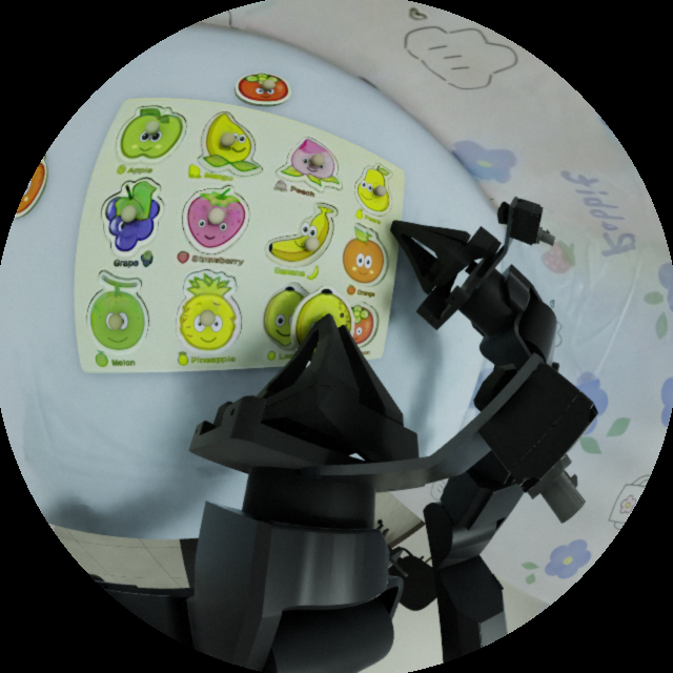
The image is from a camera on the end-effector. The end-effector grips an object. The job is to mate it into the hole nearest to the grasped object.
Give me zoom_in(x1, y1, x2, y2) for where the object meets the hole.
zoom_in(220, 220, 390, 390)
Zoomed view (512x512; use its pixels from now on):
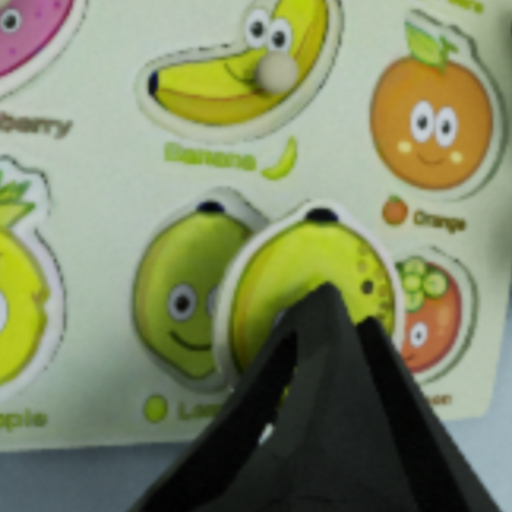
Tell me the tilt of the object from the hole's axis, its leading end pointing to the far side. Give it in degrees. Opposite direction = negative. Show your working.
If it were straight, the object would be seen about 32° from end-on
It's seen about 25° from end-on
Its back end leans 32 - 25 = 7° to the near side, so its leading end points to the far side
Answer: 7
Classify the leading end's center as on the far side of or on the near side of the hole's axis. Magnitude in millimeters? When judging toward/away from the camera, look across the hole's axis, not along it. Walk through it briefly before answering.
Leading end at [309, 322], hole at [214, 294]
Gap along the axis ≈ 37.7 mm
Pushed straight in, it lands at [245, 295]
Its miss has a component of 28.6 px to the far side
Scale that way ≈ 3.2 px/mm
Offset = 28.6 / 3.2 = 8.9 mm
Answer: far side, 8.9 mm
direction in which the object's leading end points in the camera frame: [-0.45, -0.19, 0.87]
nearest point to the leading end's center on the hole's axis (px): [274, 321]
